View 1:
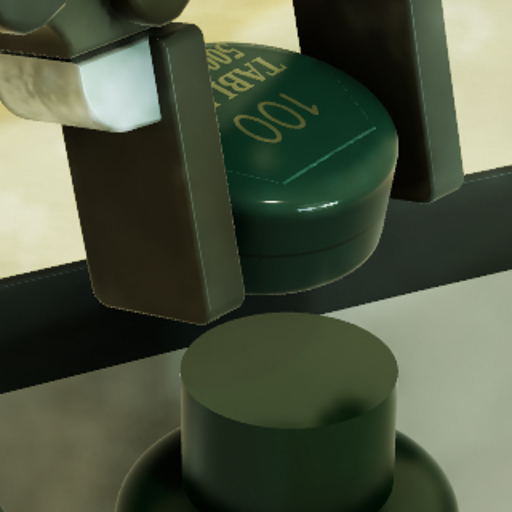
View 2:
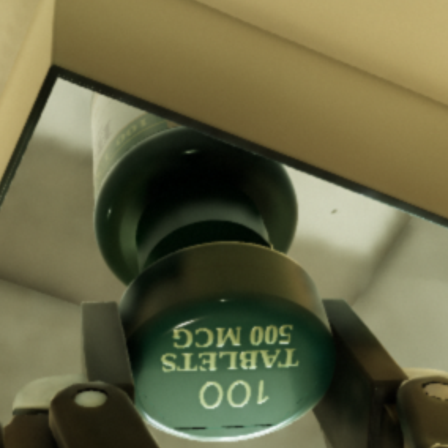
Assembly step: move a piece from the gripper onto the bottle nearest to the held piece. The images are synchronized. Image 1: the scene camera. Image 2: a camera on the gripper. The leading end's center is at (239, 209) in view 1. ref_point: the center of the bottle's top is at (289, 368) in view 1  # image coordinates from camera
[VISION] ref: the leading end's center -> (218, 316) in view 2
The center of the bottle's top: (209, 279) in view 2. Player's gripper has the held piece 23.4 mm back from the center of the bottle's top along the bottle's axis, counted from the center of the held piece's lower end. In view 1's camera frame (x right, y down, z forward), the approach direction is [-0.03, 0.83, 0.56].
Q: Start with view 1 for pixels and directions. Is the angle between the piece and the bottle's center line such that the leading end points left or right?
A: Left
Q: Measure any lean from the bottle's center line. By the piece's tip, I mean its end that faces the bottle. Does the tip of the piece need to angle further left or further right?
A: Further right
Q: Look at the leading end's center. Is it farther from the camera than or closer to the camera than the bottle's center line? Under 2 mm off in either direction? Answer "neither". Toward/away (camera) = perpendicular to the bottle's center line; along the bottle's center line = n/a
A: Farther
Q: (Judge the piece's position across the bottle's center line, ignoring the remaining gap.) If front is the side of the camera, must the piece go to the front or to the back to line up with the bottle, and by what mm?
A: To the front, 3.5 mm.
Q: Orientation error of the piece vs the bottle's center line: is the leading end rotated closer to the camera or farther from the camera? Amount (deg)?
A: 7° farther
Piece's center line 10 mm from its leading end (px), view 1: (248, 149)
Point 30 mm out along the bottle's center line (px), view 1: (291, 179)
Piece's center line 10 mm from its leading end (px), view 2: (224, 355)
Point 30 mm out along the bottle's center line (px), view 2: (230, 369)
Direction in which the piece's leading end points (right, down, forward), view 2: [-0.02, -0.61, 0.79]
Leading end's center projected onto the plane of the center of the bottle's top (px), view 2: (202, 251)
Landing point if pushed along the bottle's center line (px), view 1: (240, 354)
